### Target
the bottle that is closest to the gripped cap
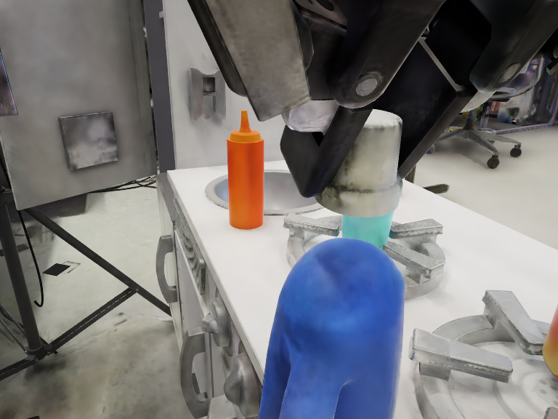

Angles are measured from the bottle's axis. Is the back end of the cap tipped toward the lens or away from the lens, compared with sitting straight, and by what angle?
Toward the lens, 6°
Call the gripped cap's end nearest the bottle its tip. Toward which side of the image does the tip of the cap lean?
Left
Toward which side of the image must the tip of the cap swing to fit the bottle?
Right
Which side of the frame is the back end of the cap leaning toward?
Right
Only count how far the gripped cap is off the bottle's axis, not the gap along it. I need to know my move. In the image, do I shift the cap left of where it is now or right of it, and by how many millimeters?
Left of it, 1 mm
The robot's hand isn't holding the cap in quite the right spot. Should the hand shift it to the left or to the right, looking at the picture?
It should shift it to the left.
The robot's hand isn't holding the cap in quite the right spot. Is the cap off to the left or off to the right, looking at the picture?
It's off to the right.
